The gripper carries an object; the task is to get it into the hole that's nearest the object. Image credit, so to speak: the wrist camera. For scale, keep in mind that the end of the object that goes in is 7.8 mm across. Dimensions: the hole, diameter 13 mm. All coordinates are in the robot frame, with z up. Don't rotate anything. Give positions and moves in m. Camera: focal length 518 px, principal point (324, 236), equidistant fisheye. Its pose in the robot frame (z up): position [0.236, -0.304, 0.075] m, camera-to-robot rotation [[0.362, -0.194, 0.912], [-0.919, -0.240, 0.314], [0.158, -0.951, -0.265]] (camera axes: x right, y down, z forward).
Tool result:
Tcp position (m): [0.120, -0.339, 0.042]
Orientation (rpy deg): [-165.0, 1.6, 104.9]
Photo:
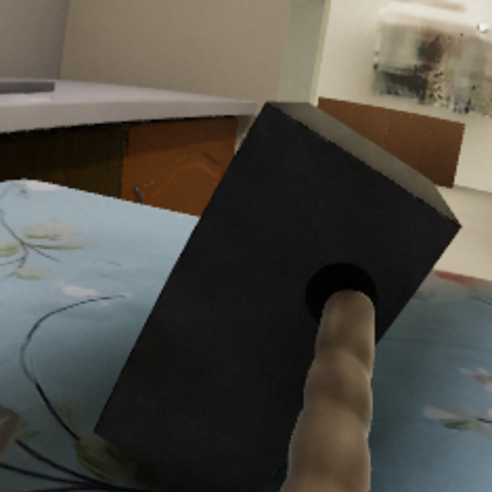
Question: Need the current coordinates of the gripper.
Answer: [0.120, -0.339, 0.042]
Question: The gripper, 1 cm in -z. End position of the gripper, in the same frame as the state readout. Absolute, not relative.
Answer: [0.120, -0.339, 0.032]
